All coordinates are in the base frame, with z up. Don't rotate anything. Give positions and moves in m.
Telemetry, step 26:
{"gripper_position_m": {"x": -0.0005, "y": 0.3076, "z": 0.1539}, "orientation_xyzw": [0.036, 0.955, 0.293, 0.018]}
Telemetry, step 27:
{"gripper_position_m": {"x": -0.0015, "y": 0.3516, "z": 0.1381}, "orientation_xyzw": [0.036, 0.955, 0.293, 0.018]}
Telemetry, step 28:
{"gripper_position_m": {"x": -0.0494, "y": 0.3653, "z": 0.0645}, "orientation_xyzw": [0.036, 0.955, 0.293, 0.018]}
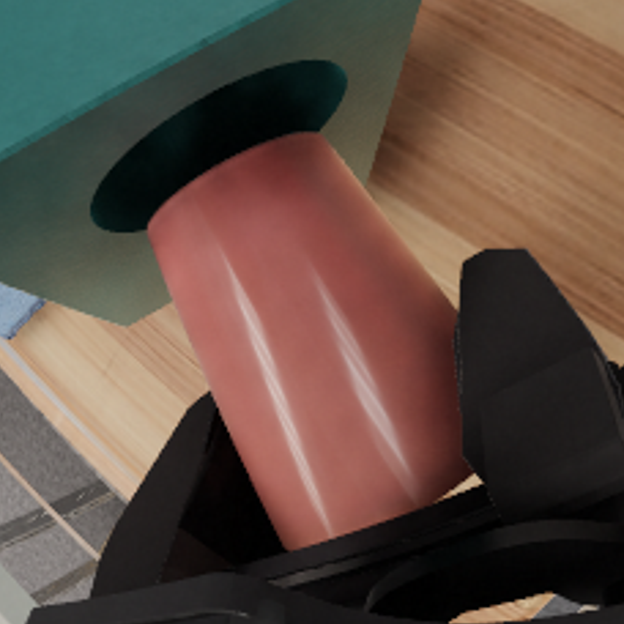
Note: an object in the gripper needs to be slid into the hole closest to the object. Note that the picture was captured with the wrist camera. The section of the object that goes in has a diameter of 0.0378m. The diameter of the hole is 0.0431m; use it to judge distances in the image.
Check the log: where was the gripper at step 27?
{"x": -0.0015, "y": 0.3516, "z": 0.1381}
